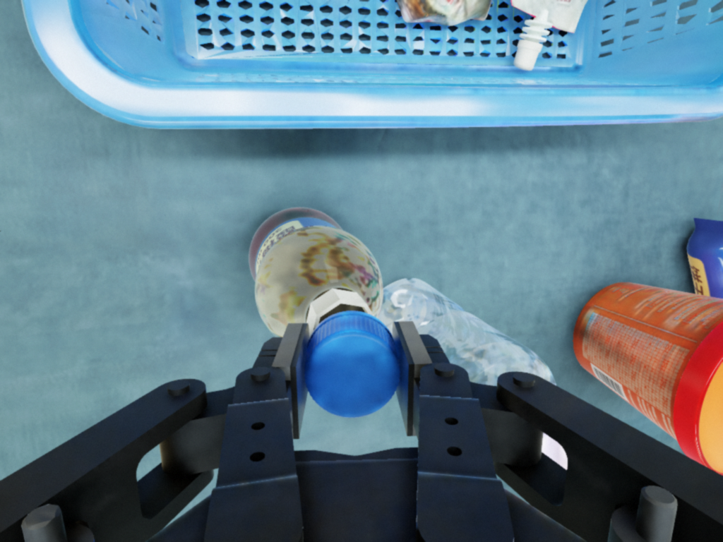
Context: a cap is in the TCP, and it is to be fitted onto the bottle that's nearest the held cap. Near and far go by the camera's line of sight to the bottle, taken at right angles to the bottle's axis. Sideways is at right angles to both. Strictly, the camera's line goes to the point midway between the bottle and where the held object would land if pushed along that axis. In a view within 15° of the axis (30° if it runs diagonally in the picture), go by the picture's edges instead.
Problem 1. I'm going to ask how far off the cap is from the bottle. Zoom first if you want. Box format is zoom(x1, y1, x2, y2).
zoom(260, 270, 420, 430)
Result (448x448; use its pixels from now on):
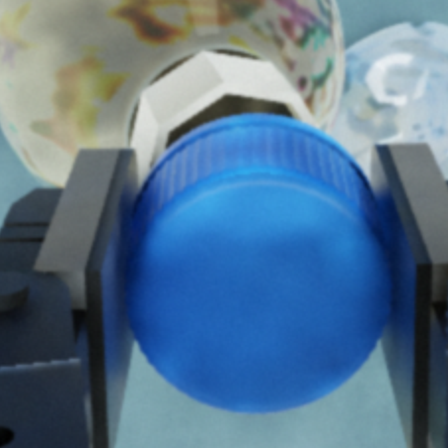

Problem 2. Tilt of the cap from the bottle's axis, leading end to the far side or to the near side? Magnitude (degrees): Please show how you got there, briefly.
Leading end at (255, 231)
10 mm back along its center line: (257, 266)
If it were straight, that would be at (275, 265)
The difference has a component of 7.3 px to the near side
At about 7.73 px/mm, that's 7.3 / 7.73 = 0.9 mm
Its rear end leans asin(0.9 / 10) = 5° that way, so its leading end points to the far side
Answer: 5° to the far side

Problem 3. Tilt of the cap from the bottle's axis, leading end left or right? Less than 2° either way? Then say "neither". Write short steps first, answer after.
Leading end at (255, 231)
10 mm back along its center line: (257, 266)
If it were straight, that would be at (275, 265)
The difference has a component of 15.6 px left
At about 8.72 px/mm, that's 15.6 / 8.72 = 1.8 mm
Its rear end leans asin(1.8 / 10) = 10° that way, so its leading end points right
Answer: right

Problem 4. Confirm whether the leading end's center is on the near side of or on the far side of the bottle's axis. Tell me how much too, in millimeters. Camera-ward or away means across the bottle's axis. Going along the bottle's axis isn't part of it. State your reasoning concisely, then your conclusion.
Leading end at (255, 231), bottle at (240, 176)
Gap along the axis ≈ 5.6 mm
Pushed straight on, it lands at (245, 213)
Its miss has a component of 34.7 px to the far side
Scale that way ≈ 7.19 px/mm
Offset = 34.7 / 7.19 = 4.8 mm
Answer: 4.8 mm to the far side

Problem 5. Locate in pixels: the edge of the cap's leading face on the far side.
(311, 331)

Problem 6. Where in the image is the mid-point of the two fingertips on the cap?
(255, 239)

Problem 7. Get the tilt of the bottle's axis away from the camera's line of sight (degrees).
24

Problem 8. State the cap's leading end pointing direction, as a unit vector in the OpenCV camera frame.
[-0.05, -0.23, 0.97]

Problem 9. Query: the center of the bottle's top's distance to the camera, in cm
15.9 cm

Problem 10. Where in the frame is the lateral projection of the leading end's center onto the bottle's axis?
(250, 192)
